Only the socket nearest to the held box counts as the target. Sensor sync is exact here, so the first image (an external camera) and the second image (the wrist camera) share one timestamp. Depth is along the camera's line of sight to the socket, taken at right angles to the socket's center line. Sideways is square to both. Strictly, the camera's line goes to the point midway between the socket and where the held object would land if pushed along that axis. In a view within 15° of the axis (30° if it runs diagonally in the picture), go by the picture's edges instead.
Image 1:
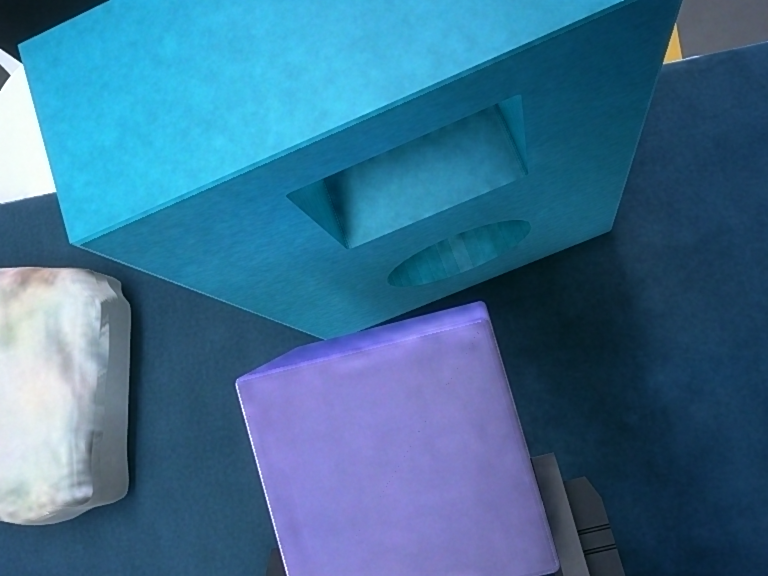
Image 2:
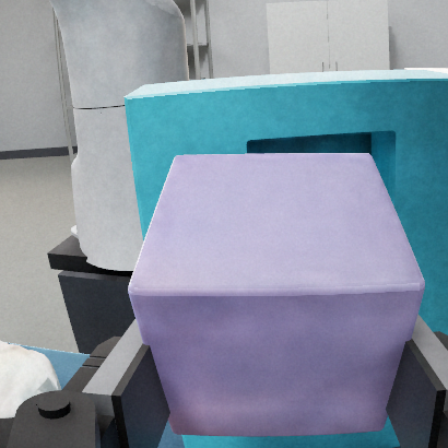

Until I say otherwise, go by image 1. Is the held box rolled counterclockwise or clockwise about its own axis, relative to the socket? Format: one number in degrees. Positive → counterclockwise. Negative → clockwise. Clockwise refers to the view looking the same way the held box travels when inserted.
-1.2
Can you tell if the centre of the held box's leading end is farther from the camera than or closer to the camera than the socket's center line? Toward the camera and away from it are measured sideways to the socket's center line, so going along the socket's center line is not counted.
Closer
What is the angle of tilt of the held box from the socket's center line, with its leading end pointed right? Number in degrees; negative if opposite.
5.3
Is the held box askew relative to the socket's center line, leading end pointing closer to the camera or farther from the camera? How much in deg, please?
14.3° closer
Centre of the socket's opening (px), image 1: (420, 183)
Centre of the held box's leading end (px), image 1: (373, 333)
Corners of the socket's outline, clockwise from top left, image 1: (284, 195), (521, 93), (528, 175), (347, 249)
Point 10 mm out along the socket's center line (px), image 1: (435, 221)
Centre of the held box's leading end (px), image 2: (273, 231)
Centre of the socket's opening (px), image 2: (325, 206)
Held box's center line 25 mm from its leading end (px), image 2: (274, 293)
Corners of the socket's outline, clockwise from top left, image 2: (246, 140), (396, 130), (391, 263), (255, 278)
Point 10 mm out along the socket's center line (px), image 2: (331, 216)
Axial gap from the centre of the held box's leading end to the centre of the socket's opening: 29.9 mm
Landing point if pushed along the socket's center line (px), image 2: (262, 197)
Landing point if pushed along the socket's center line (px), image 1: (330, 213)
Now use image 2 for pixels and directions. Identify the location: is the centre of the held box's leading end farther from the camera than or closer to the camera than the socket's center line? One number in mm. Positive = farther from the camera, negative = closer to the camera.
-13.2
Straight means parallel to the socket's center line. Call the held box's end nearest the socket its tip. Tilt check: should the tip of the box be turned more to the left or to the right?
left
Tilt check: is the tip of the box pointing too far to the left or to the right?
right
